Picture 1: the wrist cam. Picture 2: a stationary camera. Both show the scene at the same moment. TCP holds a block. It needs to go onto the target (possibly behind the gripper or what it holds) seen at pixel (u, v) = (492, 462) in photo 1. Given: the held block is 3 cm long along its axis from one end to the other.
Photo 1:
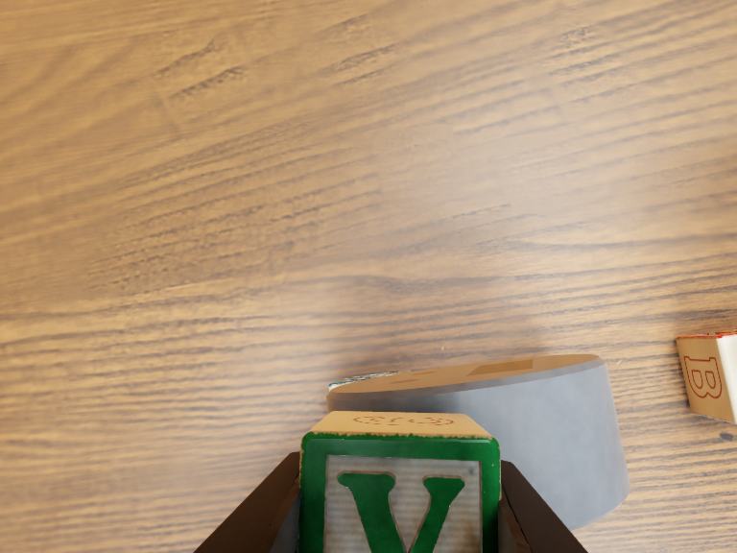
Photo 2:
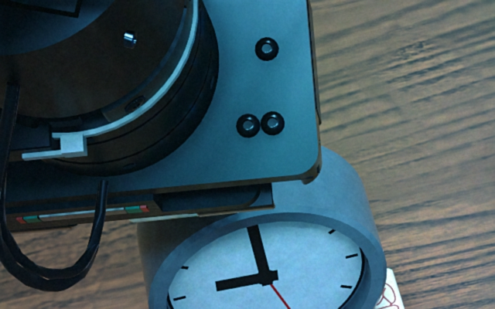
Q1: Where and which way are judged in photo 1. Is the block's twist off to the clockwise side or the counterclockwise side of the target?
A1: clockwise
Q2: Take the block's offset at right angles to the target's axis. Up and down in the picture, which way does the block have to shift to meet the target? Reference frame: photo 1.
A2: Up
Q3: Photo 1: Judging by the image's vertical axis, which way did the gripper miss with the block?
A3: Down
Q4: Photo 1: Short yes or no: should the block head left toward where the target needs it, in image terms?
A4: No
